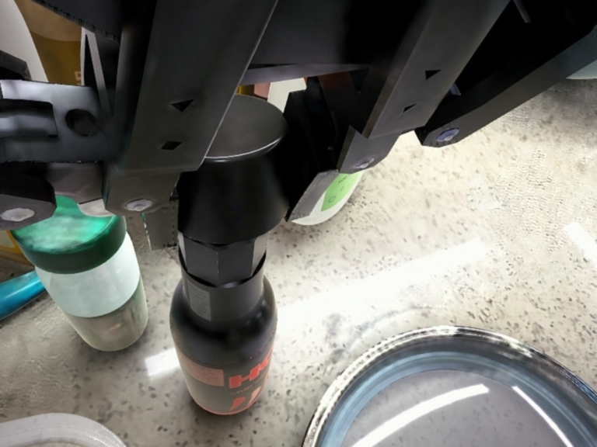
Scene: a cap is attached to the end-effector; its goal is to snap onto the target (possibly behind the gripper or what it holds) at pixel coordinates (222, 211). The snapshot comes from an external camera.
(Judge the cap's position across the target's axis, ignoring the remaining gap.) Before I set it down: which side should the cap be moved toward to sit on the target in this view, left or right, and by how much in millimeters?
Left, 1.8 millimeters
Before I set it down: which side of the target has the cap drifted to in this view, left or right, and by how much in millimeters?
Right, 1.8 millimeters
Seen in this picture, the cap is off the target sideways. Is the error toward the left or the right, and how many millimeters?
Toward the right, 1.8 mm
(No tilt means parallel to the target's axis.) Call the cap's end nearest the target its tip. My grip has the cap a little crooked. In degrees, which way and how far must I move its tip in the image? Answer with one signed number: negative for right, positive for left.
4°
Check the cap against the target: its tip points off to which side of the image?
Right
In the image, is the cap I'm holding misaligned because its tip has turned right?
Yes
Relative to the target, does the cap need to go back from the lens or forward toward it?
Back from the lens, 5.1 mm.
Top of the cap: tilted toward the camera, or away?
Away
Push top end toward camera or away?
toward
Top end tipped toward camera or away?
away
